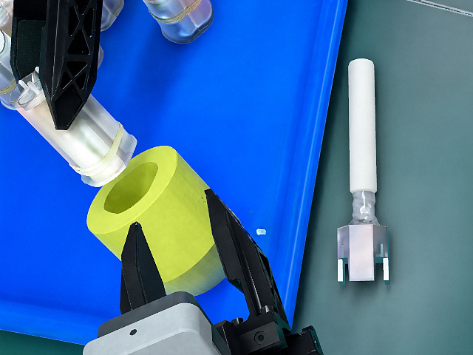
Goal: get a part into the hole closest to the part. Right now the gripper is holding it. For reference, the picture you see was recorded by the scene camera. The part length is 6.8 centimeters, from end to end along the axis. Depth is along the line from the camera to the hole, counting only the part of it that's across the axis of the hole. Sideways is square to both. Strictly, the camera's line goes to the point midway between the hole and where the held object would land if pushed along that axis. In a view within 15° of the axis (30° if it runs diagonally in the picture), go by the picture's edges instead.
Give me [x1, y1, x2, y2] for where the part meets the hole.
[0, 50, 240, 290]
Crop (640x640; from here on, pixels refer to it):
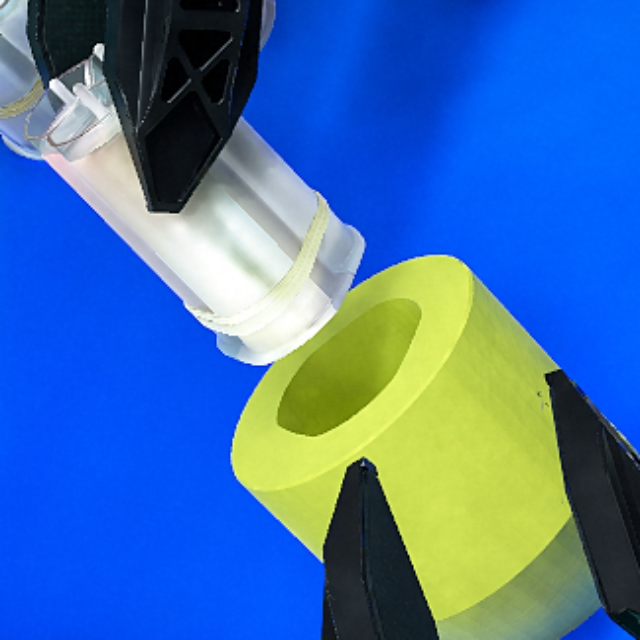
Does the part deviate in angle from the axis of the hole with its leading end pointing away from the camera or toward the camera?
away
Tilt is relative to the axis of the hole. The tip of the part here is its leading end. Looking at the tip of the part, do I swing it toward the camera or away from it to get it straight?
Toward
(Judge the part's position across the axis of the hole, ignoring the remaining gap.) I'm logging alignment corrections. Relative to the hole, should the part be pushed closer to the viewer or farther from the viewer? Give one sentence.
It should be pushed closer to the viewer.
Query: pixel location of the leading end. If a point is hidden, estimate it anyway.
(293, 297)
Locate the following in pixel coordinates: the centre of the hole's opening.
(348, 368)
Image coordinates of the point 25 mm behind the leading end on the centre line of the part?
(216, 218)
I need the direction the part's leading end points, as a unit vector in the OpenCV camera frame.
[0.56, 0.64, 0.52]
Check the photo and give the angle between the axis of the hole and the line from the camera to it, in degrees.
66
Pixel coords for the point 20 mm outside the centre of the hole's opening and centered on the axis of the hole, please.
(287, 304)
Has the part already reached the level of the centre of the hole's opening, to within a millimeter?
no
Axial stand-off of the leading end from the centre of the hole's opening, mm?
17.7 mm
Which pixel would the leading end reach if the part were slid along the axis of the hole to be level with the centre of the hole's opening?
(347, 353)
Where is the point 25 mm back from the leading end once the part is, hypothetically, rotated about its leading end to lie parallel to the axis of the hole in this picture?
(214, 216)
